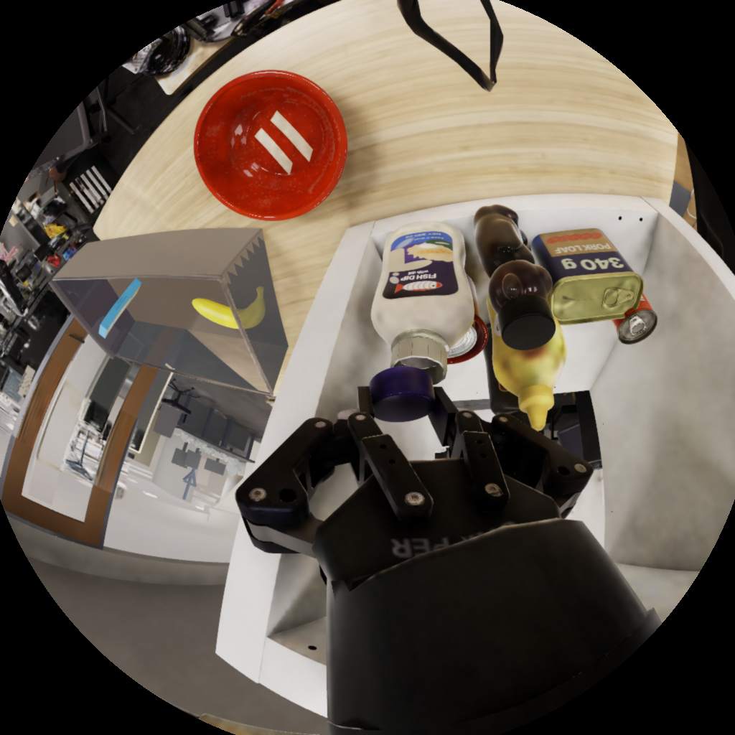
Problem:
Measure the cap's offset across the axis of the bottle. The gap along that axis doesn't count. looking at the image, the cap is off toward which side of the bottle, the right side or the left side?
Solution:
the left side
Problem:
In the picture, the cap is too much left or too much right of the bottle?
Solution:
Too much left
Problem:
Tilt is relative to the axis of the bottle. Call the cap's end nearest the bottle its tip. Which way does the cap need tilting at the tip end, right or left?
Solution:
Right
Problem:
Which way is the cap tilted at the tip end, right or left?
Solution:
Left
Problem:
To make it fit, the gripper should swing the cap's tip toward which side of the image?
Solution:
Right
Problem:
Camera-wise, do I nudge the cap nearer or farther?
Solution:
nearer
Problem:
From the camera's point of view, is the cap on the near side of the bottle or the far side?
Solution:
The far side.
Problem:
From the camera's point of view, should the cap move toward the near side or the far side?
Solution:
Toward the near side.
